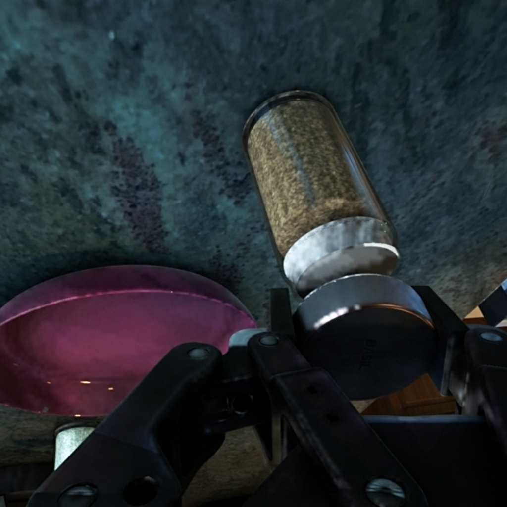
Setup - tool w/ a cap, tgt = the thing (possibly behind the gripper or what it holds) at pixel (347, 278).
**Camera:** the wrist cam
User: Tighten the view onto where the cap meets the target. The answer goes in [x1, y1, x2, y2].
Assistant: [180, 190, 410, 420]
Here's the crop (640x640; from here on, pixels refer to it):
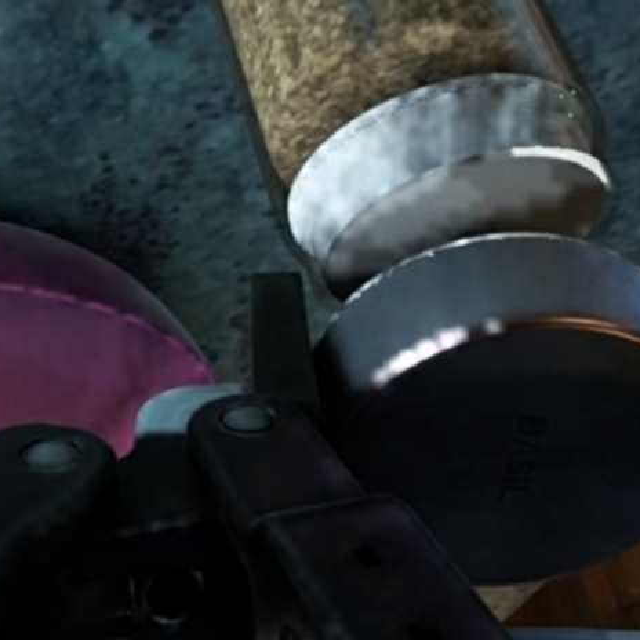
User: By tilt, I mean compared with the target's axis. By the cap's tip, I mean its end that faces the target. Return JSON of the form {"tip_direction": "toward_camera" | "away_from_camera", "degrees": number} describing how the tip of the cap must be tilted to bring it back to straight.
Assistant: {"tip_direction": "toward_camera", "degrees": 19}
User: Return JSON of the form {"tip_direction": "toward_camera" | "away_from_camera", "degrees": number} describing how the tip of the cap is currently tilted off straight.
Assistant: {"tip_direction": "away_from_camera", "degrees": 19}
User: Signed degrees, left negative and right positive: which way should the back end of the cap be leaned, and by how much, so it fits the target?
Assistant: +3°
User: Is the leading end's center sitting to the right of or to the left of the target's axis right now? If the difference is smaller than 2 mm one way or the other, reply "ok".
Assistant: left
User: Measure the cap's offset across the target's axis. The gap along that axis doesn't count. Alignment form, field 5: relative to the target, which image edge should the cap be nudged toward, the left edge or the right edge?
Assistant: Right edge
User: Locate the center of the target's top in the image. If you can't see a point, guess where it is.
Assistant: (466, 247)
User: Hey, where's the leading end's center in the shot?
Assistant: (489, 376)
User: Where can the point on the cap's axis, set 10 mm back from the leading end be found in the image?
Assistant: (508, 440)
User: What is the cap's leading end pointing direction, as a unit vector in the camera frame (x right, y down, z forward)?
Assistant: [-0.03, -0.60, 0.80]
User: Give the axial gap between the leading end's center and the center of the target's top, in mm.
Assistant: 17.5 mm
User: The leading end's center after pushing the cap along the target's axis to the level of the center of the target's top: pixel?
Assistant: (444, 254)
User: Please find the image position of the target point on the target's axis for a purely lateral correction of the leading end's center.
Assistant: (513, 369)
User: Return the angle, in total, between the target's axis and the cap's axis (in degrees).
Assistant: 20°
